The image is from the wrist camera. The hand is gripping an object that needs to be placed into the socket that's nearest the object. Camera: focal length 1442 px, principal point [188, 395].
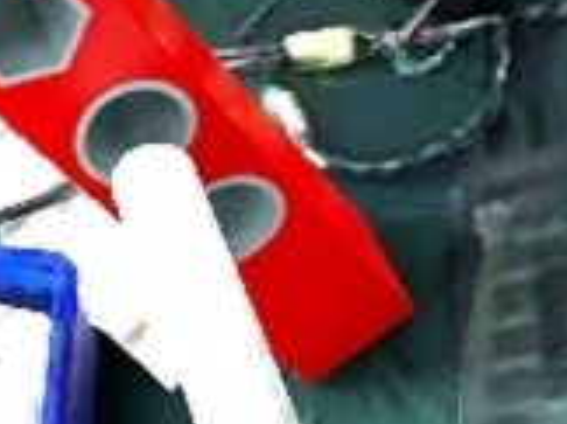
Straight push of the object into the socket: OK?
No. Shift the object 2.8 mm away from the camera. Then guide it straight in.
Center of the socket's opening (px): [135, 135]
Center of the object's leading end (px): [148, 169]
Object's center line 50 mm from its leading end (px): [217, 343]
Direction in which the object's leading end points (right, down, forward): [-0.27, -0.72, 0.64]
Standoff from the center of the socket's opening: 14.2 mm
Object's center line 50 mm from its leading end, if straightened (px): [226, 343]
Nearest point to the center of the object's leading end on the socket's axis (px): [154, 177]
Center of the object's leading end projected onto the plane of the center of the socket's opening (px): [128, 126]
